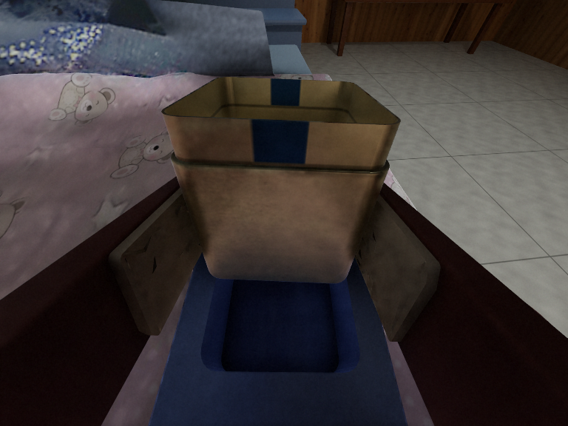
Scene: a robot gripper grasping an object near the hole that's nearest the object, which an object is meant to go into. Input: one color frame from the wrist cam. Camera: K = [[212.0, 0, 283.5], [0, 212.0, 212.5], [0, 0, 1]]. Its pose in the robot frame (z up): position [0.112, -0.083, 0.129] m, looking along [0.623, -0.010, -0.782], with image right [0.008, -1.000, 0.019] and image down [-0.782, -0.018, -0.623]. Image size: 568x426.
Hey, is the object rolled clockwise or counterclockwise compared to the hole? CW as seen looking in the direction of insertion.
clockwise
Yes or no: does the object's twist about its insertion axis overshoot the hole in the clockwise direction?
Yes
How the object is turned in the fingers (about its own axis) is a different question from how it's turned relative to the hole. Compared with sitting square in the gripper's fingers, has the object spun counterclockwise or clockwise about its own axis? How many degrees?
clockwise, 1°
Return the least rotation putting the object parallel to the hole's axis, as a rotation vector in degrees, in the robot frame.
[-1, -11, 0]
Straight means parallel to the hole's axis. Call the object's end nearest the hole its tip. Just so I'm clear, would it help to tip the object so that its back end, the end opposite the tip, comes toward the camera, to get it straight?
Yes
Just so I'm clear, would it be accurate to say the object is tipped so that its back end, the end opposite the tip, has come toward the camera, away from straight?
No
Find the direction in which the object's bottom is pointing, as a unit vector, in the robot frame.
[-0.19, 0.01, -0.98]
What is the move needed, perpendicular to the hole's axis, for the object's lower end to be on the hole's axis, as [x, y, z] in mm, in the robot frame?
[-21.6, -0.9, 0.0]
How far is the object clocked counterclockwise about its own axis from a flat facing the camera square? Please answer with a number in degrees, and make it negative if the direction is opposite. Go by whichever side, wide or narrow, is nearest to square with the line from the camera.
-1
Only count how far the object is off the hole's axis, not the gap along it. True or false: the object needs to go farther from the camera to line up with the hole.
False
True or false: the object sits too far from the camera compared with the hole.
True
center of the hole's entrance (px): [281, 288]
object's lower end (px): [280, 230]
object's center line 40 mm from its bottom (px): [283, 130]
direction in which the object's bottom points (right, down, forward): [-0.03, 0.76, 0.65]
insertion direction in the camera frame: [-0.02, 0.62, 0.78]
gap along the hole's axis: 5.4 mm
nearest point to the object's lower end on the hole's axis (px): [281, 283]
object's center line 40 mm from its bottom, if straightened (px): [281, 143]
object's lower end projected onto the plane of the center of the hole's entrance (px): [280, 237]
